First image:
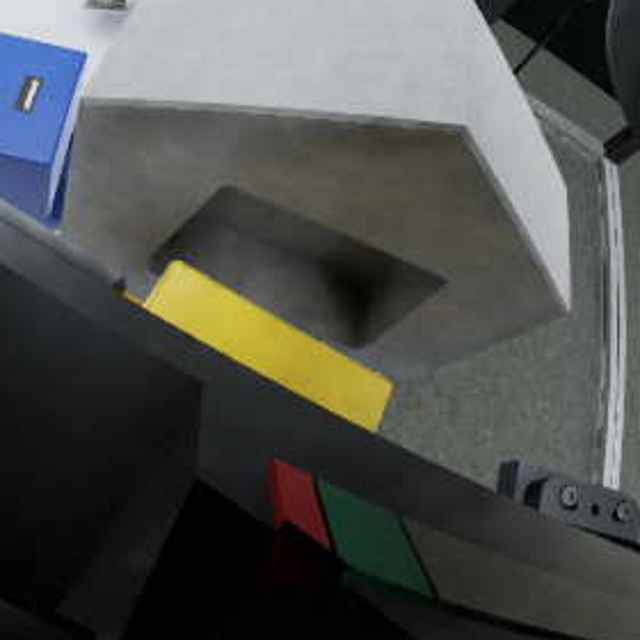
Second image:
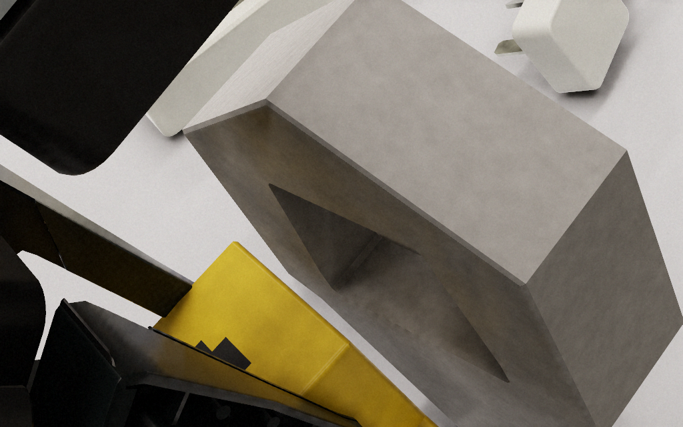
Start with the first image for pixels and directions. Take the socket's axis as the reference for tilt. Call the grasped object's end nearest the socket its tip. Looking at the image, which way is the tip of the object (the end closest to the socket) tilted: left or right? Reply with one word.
right
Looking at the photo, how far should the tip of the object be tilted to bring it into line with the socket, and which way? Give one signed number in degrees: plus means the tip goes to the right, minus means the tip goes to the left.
-11°
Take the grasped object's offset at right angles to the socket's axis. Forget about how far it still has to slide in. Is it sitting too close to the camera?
No
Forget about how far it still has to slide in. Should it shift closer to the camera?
Yes
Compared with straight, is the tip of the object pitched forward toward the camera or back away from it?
The tip is pitched forward toward the camera.
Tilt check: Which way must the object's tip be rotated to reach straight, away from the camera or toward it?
The tip must be rotated 3° away from the camera.
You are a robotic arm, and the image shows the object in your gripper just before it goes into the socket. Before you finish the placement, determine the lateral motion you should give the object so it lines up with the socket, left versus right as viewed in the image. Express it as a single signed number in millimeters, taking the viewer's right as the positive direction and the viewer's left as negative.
+5 mm
